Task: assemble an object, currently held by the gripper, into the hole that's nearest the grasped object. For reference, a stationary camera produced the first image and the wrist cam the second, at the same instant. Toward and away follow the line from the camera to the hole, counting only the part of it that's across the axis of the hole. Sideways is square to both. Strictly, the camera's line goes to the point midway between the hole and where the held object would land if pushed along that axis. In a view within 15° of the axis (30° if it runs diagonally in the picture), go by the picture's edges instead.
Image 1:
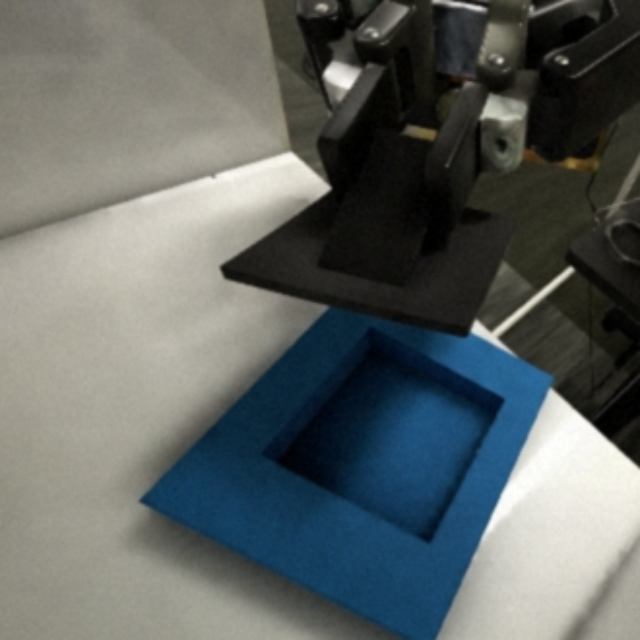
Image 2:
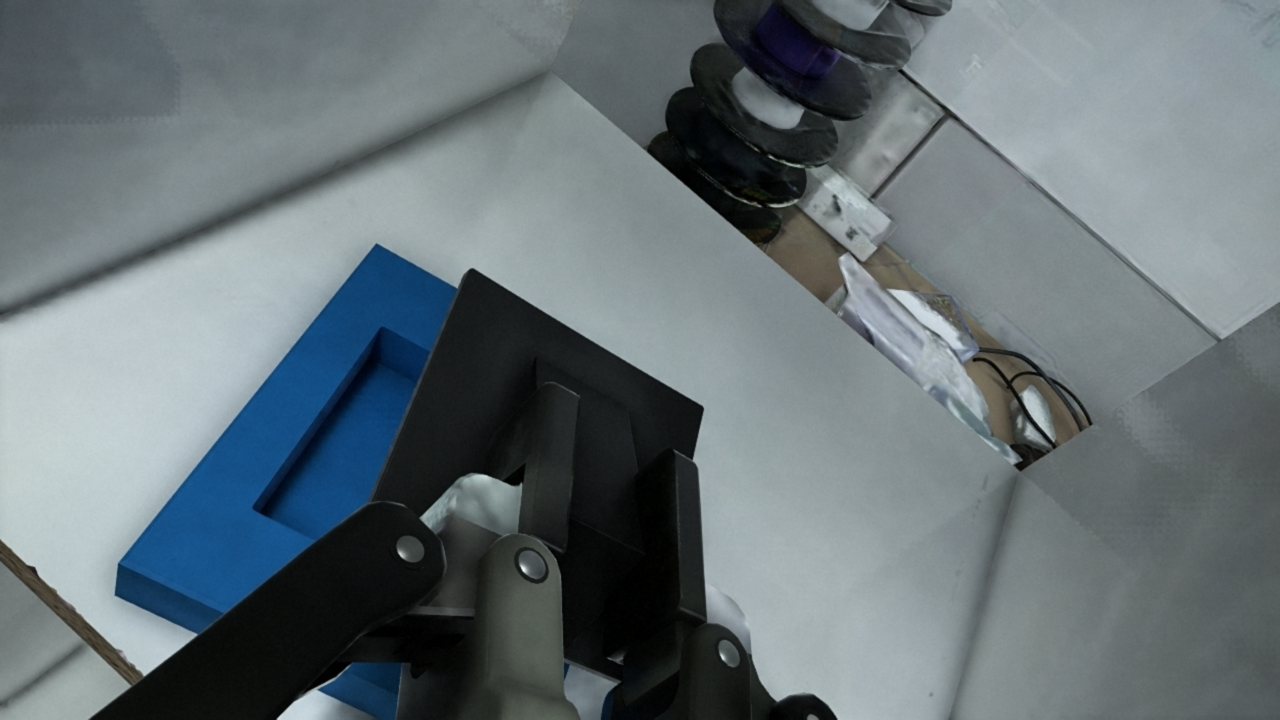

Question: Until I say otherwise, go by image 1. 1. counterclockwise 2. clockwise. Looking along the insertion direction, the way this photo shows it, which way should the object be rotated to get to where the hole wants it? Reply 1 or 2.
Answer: 2
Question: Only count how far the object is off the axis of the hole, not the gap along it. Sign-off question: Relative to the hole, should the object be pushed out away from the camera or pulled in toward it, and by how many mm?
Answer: In toward the camera, 33.5 mm
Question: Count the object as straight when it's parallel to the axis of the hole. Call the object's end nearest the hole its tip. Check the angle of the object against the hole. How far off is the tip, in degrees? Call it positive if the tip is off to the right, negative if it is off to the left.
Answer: +7°
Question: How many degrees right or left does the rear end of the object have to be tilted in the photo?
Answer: 7° right.
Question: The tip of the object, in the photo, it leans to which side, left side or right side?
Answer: right
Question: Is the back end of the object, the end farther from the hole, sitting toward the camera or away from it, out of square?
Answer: Away from it
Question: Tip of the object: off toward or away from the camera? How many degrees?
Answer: Toward, 14°
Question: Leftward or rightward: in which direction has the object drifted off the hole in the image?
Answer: Leftward
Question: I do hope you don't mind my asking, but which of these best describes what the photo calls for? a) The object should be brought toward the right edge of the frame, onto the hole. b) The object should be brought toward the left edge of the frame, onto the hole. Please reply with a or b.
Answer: a
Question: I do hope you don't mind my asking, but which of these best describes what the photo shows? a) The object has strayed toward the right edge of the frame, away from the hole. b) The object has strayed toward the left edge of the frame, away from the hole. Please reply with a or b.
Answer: b
